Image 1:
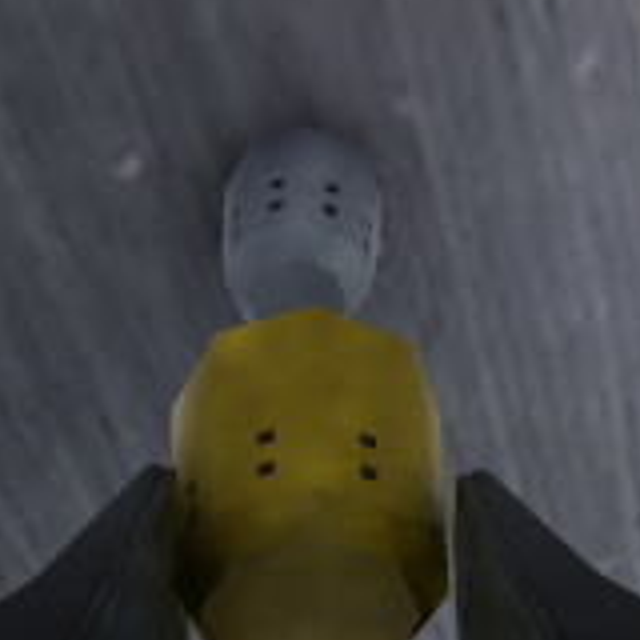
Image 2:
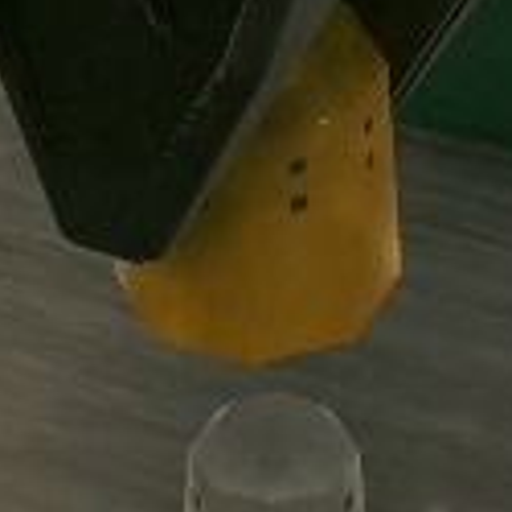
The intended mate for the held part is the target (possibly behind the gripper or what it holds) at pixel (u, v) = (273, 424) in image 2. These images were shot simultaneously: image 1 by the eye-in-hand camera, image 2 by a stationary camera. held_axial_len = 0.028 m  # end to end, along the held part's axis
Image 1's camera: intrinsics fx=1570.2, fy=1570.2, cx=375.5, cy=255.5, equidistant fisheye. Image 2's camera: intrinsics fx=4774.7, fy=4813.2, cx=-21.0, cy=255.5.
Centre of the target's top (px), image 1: (295, 299)
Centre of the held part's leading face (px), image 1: (306, 411)
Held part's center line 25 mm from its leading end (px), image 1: (310, 590)
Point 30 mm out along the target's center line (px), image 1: (281, 490)
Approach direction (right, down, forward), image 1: [0.01, -0.59, 0.81]
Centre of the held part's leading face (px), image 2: (257, 276)
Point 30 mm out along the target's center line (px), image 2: (271, 165)
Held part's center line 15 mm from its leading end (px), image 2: (254, 148)
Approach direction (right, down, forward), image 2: [0.04, 0.83, 0.56]
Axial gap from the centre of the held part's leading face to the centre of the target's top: 18.4 mm
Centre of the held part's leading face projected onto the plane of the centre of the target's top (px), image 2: (259, 432)
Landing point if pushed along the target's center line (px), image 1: (313, 300)
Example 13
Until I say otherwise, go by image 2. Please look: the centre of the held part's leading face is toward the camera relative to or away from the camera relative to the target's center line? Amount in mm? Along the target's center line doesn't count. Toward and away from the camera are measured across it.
Toward, 1.3 mm
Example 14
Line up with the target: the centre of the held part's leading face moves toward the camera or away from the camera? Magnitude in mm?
Away, 1.3 mm
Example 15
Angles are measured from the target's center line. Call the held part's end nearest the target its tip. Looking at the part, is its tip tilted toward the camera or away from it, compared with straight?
away
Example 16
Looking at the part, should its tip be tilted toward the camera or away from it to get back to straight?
toward
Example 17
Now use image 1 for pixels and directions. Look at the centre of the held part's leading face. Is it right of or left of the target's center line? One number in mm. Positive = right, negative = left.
1.9
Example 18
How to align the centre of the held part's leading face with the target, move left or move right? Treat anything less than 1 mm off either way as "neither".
Left
